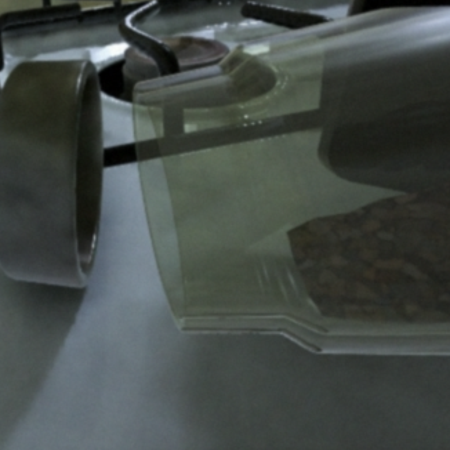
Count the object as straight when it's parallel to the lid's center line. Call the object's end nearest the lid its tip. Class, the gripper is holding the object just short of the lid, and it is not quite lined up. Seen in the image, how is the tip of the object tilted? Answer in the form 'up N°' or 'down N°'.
down 11°

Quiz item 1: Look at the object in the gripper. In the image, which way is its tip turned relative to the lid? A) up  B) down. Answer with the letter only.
B

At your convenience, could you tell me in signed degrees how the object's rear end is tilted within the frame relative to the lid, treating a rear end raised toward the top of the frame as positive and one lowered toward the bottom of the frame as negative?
+11°

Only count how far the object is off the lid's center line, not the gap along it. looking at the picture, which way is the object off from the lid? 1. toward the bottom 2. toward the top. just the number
1

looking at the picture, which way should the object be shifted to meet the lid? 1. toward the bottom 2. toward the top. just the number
2

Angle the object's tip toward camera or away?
toward

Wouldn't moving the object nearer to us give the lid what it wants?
No

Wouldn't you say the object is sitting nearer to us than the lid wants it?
Yes
